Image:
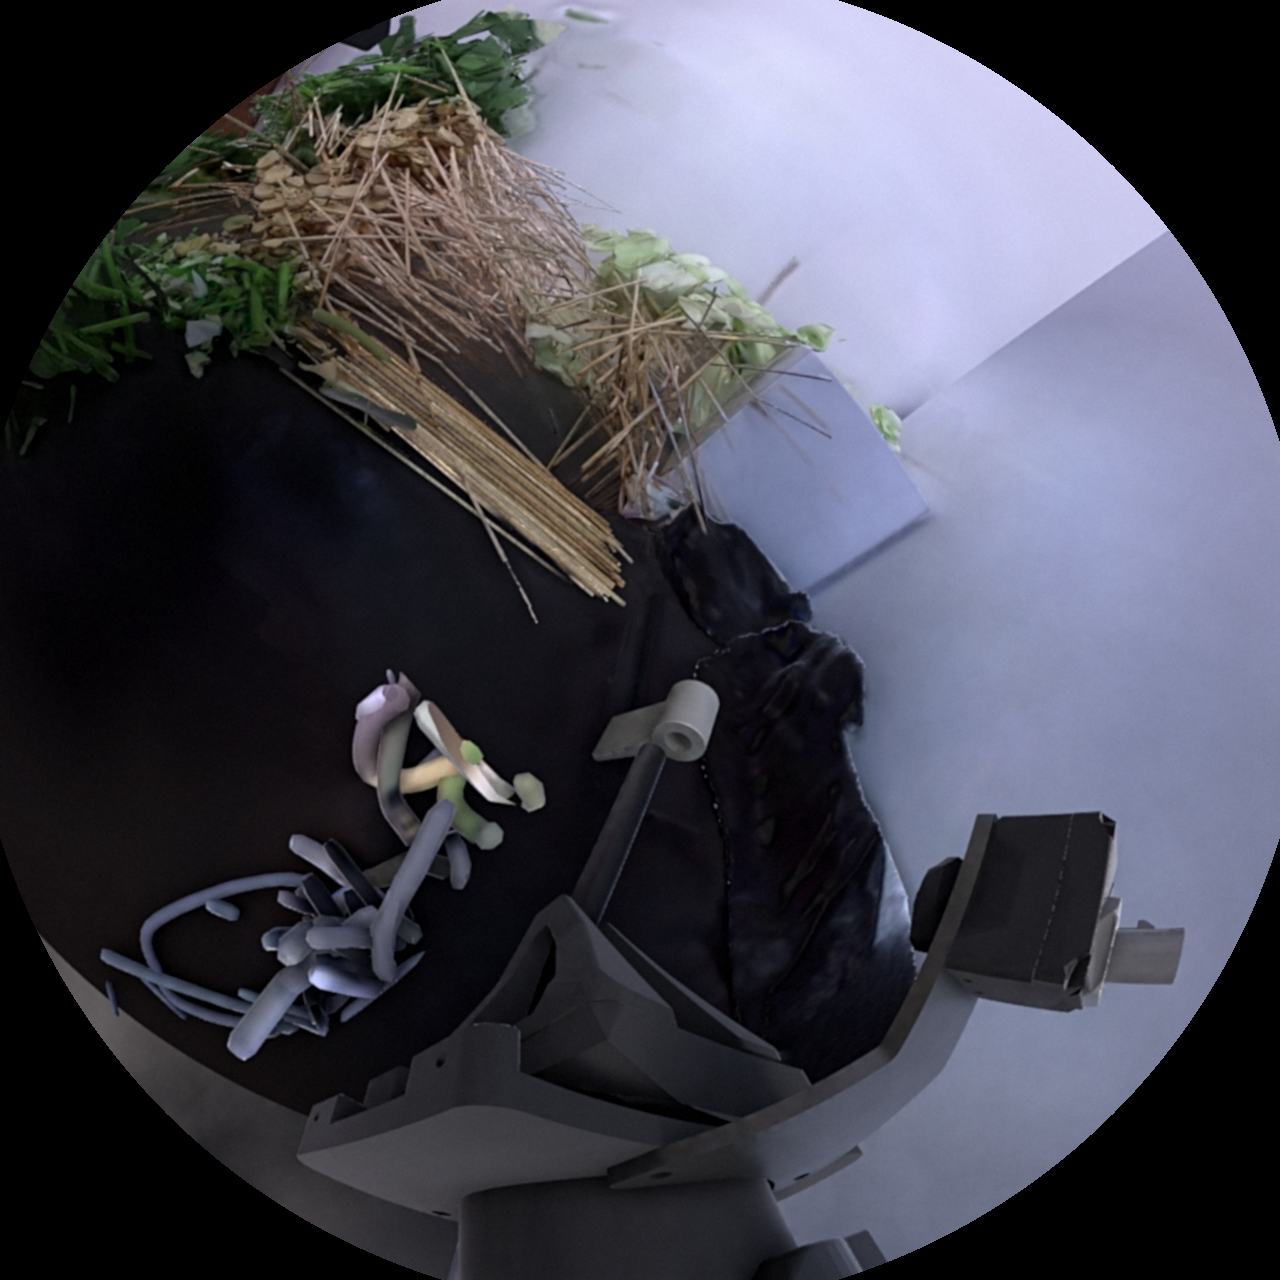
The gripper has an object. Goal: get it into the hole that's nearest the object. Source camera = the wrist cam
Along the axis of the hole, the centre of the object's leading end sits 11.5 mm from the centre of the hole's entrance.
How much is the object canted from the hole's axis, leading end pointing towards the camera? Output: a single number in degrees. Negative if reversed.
0
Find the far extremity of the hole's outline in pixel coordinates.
(674, 750)
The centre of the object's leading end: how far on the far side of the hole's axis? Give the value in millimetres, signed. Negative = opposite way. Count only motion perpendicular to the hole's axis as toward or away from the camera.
0.0
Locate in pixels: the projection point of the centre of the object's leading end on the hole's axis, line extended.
(671, 760)
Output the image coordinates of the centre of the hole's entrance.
(678, 742)
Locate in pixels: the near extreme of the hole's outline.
(682, 733)
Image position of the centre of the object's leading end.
(652, 752)
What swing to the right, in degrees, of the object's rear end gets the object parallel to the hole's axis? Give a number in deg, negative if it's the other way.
0
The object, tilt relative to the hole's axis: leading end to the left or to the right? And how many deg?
0°
